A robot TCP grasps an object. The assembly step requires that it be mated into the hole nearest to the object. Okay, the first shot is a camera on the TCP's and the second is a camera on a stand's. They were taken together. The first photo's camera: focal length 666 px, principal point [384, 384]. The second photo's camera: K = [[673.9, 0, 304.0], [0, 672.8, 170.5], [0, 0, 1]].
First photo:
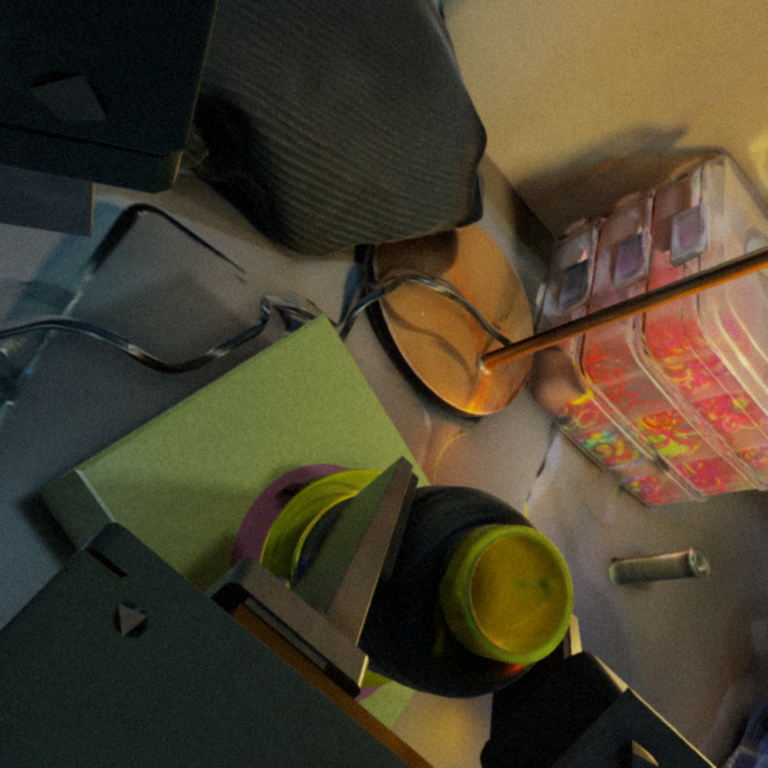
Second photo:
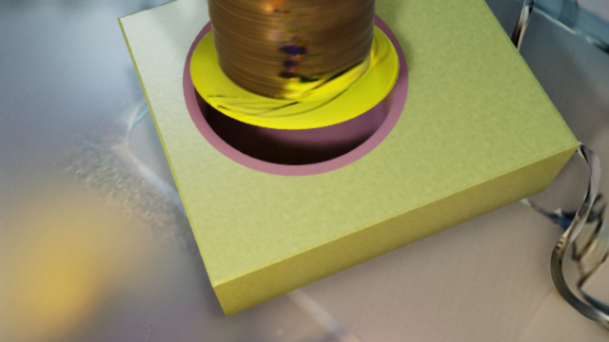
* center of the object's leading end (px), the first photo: [363, 574]
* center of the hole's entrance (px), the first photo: [334, 579]
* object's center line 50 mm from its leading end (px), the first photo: [424, 580]
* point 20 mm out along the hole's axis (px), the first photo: [369, 575]
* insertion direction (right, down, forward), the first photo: [-0.65, 0.28, 0.71]
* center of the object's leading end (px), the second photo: [294, 61]
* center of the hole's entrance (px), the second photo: [295, 74]
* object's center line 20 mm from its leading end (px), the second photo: [293, 13]
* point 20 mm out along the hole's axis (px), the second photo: [294, 42]
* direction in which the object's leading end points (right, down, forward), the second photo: [0.01, 0.71, 0.71]
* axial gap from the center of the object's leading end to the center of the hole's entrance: 12.6 mm
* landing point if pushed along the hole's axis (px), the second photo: [295, 81]
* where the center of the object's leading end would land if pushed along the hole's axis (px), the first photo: [341, 577]

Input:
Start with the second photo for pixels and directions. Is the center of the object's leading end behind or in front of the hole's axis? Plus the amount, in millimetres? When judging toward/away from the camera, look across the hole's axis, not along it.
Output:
in front, 3.2 mm

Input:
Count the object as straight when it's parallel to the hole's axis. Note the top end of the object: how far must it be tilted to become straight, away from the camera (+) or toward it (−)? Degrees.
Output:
-19.4°

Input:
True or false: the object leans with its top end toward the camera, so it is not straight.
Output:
False

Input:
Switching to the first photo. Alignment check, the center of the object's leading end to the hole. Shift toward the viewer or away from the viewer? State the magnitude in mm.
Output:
toward, 3.1 mm

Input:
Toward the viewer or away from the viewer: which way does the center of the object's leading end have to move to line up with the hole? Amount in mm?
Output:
toward, 3.1 mm
